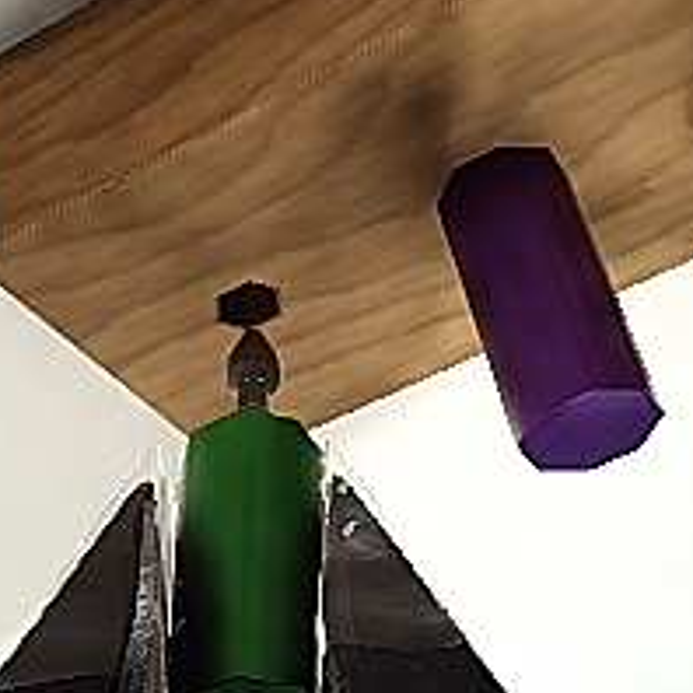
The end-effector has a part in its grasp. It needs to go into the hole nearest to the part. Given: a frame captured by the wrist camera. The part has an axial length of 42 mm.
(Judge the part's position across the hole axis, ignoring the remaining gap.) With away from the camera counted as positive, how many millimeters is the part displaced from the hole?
-3.9 mm
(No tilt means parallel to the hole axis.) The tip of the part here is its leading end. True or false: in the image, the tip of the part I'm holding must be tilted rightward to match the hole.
False
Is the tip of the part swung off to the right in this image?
Yes.
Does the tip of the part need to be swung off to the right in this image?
No.
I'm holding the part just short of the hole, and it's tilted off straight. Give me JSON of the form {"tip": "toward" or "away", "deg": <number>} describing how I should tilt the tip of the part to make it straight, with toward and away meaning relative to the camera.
{"tip": "toward", "deg": 14}
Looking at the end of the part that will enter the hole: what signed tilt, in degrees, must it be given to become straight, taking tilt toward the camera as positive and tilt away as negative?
14°
